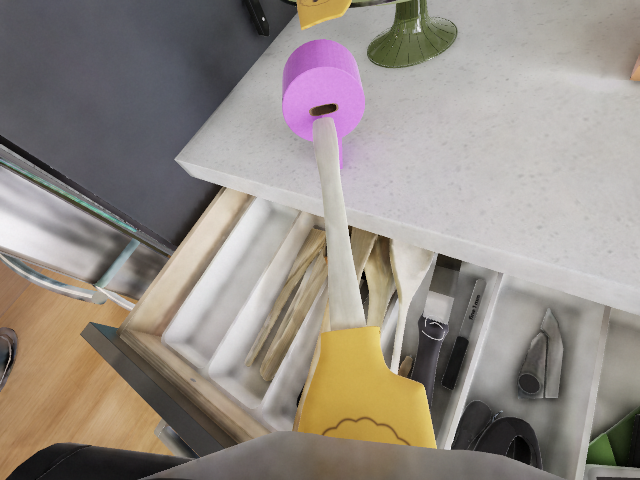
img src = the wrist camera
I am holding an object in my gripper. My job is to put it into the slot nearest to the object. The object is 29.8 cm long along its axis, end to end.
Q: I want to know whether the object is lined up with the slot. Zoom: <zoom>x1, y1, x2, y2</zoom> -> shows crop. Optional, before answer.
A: <zoom>270, 70, 370, 170</zoom>
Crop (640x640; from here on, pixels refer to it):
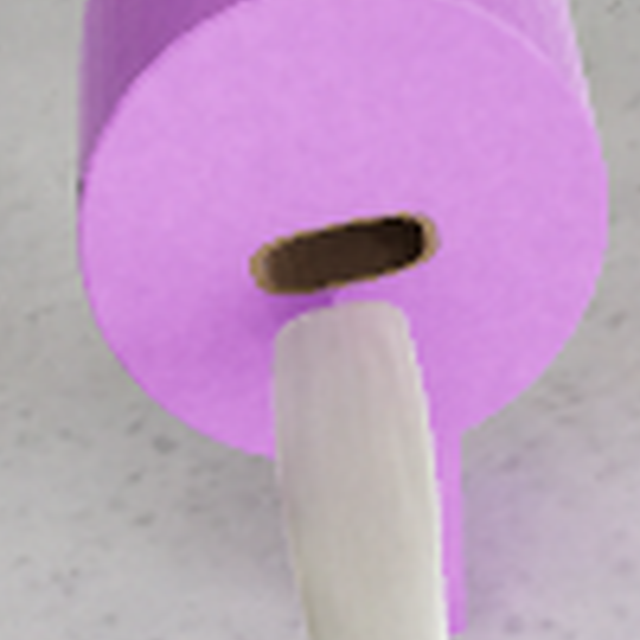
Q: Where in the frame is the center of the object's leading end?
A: (337, 316)
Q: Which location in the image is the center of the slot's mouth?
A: (344, 254)
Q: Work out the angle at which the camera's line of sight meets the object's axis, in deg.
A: 33°
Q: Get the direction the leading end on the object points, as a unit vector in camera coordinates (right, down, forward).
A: [-0.06, -0.83, 0.55]
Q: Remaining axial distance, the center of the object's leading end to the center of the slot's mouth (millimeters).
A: 9.1 mm
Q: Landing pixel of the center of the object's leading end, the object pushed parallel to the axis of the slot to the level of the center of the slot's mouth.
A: (333, 274)
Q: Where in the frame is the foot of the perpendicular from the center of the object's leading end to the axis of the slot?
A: (348, 296)
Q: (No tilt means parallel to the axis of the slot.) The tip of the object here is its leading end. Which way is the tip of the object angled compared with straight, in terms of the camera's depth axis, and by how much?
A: Away from the camera, 3°
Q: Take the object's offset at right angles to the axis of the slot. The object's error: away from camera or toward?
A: Away from the camera.
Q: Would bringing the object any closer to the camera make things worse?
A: No
